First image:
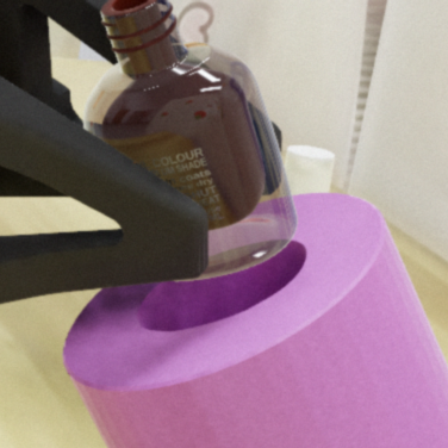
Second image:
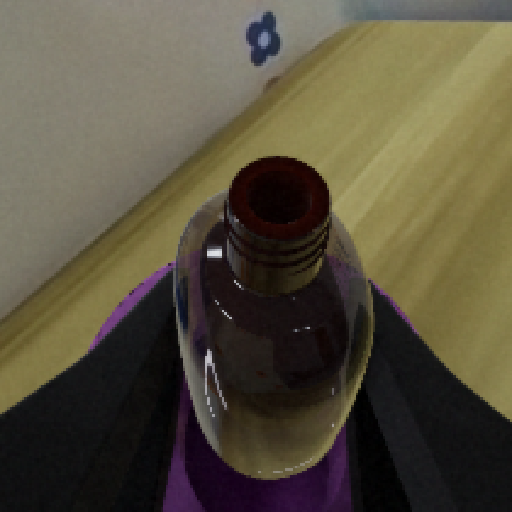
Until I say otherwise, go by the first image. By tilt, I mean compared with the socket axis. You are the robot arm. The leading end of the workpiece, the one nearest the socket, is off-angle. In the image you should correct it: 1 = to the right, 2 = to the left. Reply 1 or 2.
1
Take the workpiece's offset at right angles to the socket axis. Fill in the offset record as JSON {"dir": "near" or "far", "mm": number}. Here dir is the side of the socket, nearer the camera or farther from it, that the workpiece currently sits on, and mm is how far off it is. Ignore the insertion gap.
{"dir": "near", "mm": 3}
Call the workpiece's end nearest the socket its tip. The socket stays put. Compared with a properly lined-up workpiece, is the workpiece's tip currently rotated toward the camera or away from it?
The tip is rotated 4.0° away from the camera.
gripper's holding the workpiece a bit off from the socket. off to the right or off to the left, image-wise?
to the right
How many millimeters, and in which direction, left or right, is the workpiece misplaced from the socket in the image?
3 mm, right
